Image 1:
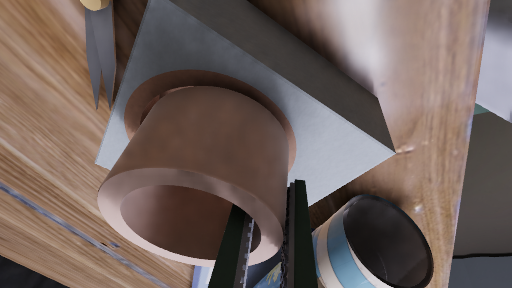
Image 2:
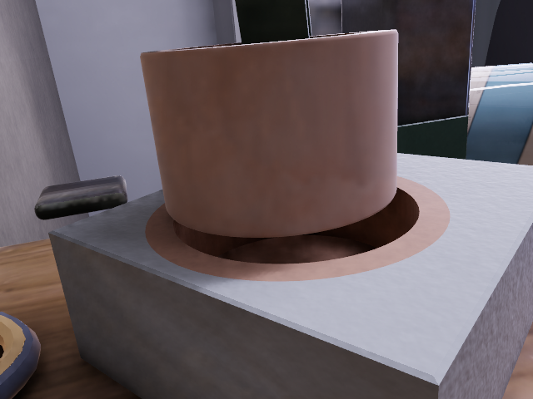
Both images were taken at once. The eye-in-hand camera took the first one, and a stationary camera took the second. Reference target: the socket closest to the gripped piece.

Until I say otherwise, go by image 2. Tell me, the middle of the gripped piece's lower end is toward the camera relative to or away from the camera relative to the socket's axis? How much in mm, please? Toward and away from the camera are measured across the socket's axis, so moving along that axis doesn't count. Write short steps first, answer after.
Image 2: leading end at [279, 190], socket at [293, 207]
Image 1: leading end at [217, 146], socket at [210, 146]
Let g be the gap along the axis, d the offset away from image 2's camera, and s the offset to the right in image 2
s ≈ -4.4 mm
In image 2 it looks 6.1 mm out along the axis: 0.93 g + 0.36 d + 0.01 s = 6.1
In image 1 it looks 3.9 mm across the axis (right is positive): 0.91 d + 0.4 s = 3.9
Solving: g = 4.2 mm, d = 6.2 mm
Final answer: 6.2 mm away

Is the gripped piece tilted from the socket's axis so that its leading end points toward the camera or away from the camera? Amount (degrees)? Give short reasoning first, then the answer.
If it were straight, the gripped piece would be seen about 71° from end-on
It's seen about 71° from end-on
Its back end leans 71 - 71 = 0°
Final answer: 0 deg

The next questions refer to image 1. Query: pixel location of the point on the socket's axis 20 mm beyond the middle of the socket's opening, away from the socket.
[200, 173]

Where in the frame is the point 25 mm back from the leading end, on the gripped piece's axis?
[206, 182]

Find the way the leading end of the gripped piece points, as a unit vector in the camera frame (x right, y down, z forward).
[0.13, -0.69, 0.71]

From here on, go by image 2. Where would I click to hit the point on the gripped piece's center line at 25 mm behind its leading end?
[274, 120]

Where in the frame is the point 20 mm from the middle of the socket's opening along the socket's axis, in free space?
[290, 150]

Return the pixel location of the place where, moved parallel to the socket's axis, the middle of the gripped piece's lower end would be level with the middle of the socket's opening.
[280, 202]

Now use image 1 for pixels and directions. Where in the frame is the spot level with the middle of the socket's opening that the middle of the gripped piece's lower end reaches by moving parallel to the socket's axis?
[219, 141]
